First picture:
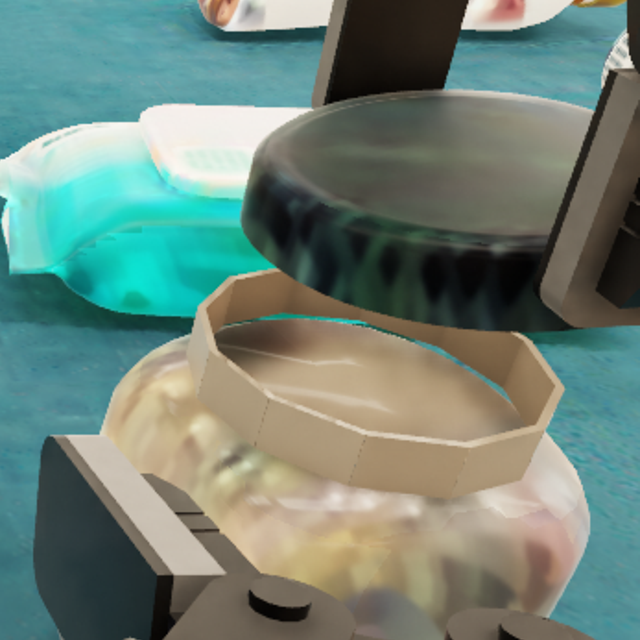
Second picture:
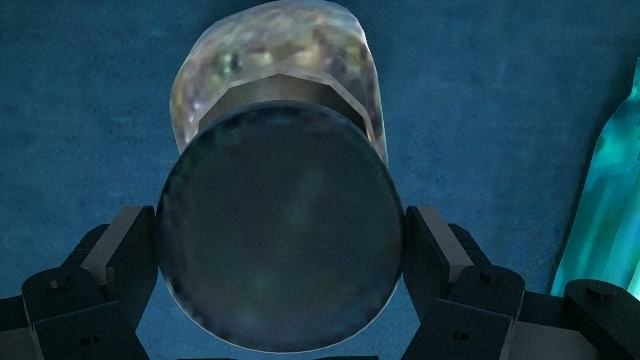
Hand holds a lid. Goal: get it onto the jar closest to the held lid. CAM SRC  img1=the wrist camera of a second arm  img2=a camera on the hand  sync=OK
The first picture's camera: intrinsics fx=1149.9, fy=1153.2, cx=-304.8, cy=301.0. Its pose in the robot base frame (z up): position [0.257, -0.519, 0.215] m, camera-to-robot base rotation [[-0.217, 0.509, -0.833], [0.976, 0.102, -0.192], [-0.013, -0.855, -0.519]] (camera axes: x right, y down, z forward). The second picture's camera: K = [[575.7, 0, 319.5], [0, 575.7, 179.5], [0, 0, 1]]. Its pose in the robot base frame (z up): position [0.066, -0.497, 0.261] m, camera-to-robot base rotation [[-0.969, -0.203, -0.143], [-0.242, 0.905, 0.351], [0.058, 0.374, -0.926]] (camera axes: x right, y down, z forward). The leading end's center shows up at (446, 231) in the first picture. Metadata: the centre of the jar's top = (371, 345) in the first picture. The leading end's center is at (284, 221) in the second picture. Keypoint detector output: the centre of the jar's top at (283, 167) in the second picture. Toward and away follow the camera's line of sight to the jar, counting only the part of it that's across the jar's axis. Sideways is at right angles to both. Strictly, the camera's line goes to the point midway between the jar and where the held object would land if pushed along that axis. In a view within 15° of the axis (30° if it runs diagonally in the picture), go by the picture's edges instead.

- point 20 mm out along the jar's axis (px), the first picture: (403, 252)
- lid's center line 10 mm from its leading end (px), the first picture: (460, 180)
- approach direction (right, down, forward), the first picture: [0.01, 0.85, 0.52]
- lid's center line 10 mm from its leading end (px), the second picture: (284, 235)
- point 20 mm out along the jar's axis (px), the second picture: (282, 193)
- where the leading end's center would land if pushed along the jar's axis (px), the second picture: (284, 187)
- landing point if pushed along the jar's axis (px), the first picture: (405, 343)

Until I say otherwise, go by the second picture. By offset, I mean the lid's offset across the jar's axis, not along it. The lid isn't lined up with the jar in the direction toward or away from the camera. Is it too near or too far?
Too far

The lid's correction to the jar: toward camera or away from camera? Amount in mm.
Toward camera, 7 mm.

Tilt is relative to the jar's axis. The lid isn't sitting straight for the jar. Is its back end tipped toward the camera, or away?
Toward

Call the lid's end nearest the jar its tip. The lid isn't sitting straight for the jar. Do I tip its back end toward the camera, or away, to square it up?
Away

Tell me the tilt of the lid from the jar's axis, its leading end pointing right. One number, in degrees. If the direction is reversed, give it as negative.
0

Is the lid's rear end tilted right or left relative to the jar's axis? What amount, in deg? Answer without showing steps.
0 degrees

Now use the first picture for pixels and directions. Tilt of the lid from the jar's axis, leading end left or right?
right
